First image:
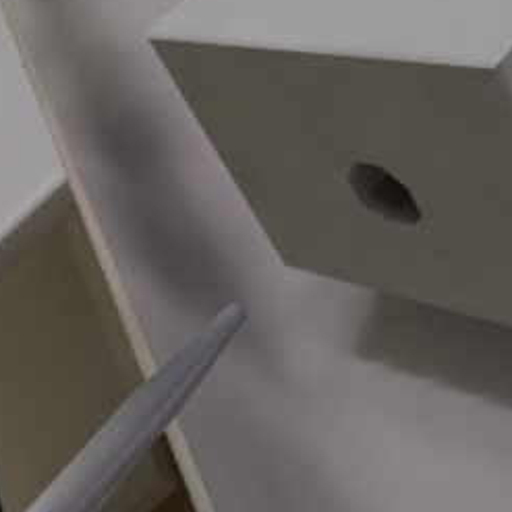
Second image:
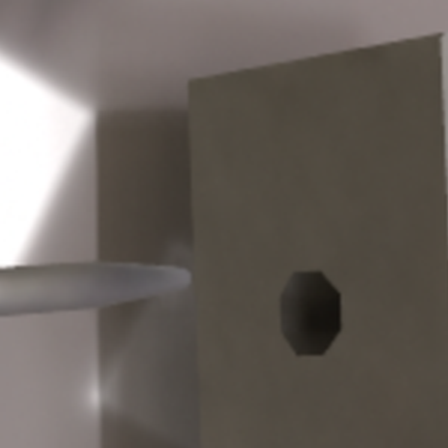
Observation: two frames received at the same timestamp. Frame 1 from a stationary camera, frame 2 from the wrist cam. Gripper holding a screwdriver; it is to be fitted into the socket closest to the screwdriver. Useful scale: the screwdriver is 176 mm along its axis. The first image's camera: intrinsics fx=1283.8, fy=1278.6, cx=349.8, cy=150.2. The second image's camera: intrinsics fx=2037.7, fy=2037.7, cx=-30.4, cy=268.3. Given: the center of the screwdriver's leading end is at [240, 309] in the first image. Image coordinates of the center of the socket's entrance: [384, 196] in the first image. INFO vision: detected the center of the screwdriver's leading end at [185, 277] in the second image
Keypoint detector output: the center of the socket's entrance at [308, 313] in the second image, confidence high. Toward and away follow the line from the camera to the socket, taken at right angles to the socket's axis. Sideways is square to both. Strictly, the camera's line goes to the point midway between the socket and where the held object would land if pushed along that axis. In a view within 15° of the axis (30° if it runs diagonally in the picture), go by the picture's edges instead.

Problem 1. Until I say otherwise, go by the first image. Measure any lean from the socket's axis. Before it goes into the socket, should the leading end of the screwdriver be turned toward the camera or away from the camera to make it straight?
toward

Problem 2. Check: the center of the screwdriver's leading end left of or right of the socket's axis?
left

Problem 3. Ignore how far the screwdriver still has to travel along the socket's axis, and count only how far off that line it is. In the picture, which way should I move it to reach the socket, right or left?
right

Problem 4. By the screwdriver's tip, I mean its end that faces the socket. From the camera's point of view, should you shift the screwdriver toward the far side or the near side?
The near side

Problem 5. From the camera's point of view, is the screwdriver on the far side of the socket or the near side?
The far side
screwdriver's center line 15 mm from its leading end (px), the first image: [166, 394]
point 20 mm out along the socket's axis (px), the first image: [294, 298]
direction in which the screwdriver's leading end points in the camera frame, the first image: [0.56, -0.64, 0.53]
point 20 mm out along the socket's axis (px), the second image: [205, 314]
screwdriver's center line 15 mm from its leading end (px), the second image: [101, 284]
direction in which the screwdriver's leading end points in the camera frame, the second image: [0.77, -0.05, 0.63]
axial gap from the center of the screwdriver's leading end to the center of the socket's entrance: 25.0 mm
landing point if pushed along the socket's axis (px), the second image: [315, 278]
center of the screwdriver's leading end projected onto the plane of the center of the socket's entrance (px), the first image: [354, 183]
